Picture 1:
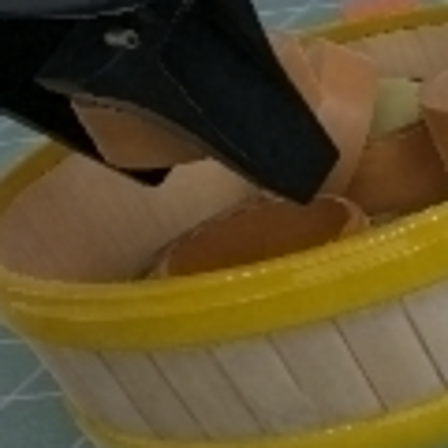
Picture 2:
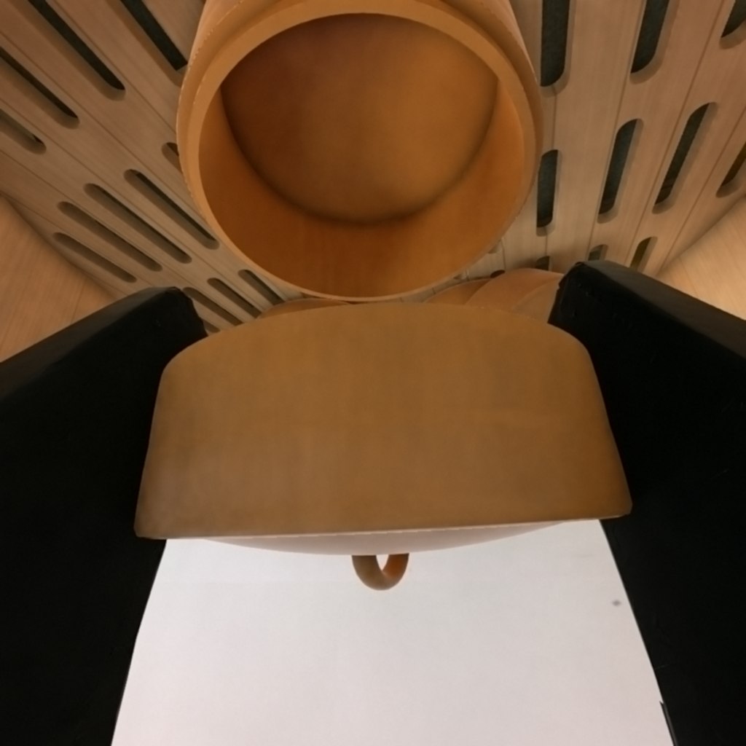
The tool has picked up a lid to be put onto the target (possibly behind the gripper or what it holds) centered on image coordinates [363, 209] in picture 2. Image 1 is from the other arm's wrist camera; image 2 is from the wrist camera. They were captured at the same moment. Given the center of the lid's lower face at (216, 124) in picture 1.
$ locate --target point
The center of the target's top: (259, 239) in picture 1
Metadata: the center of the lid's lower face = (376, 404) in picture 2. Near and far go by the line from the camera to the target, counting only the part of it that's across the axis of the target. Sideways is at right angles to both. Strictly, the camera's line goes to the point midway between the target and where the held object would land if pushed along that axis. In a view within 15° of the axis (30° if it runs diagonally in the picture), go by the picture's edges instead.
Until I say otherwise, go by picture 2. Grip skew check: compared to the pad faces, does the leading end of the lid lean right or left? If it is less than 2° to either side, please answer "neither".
neither
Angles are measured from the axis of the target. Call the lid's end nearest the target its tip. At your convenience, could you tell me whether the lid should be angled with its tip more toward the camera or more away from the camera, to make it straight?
Away
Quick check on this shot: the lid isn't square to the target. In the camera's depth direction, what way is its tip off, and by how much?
Toward the camera, 2°
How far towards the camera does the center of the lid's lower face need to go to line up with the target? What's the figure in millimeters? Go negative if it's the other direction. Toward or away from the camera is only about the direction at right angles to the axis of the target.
7.4
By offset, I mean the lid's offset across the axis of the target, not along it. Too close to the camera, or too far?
Too far.
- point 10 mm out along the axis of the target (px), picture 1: (242, 210)
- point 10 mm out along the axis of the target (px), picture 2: (365, 253)
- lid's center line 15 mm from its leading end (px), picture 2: (381, 501)
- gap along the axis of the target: 34.8 mm
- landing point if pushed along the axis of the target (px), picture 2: (369, 239)
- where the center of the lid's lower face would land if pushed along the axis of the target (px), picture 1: (277, 227)
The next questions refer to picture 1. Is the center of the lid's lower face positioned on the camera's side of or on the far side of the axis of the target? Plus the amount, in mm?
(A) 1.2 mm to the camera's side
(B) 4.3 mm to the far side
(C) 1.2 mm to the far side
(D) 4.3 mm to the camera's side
B
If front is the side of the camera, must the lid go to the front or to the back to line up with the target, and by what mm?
To the front, 4.3 mm.
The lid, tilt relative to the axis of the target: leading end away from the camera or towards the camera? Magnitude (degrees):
1° towards
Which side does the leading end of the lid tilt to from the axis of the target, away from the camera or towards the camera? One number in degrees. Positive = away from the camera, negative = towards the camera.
-1
